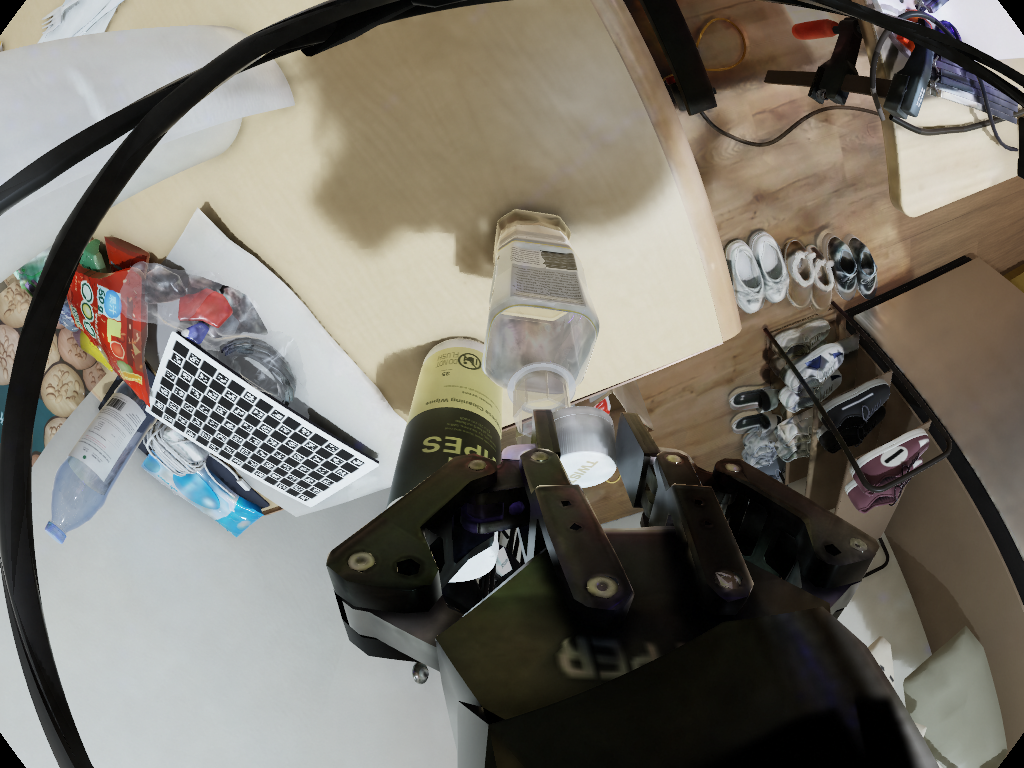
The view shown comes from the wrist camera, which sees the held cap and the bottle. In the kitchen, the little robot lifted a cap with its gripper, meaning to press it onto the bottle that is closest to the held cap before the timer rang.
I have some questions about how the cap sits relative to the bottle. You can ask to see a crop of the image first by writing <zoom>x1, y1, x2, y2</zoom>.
<zoom>460, 320, 670, 530</zoom>
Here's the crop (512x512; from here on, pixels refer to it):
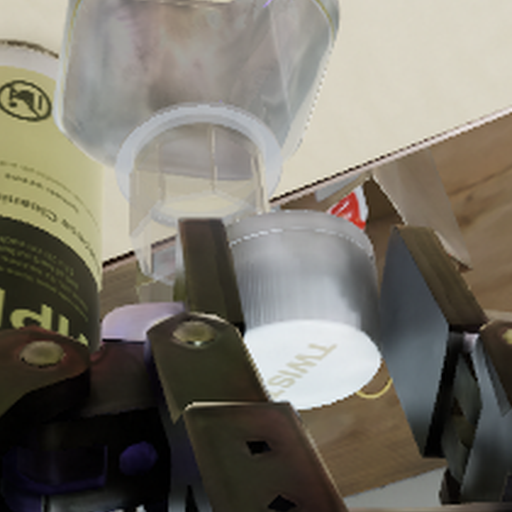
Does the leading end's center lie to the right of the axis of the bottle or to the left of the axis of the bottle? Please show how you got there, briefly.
Leading end at [284, 265], bottle at [203, 243]
Gap along the axis ≈ 6.0 mm
Pushed straight on, it lands at [281, 242]
Its miss has a component of 77.5 px to the right
Scale that way ≈ 5.5 px/mm
Offset = 77.5 / 5.5 = 14.1 mm
Answer: right
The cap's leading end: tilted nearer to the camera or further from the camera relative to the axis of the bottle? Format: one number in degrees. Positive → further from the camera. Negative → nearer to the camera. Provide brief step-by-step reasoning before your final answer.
Leading end at [284, 265]
20 mm back along its center line: [294, 361]
If it were straight, that would be at [295, 352]
The difference has a component of 9.6 px further from the camera
At about 3.75 px/mm, that's 9.6 / 3.75 = 2.6 mm
Its back end leans asin(2.6 / 20) = 7° that way, so its leading end points nearer to the camera
Answer: -7
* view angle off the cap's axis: 54 degrees
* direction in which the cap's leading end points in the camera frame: [0.00, -0.73, 0.68]
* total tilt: 7 degrees
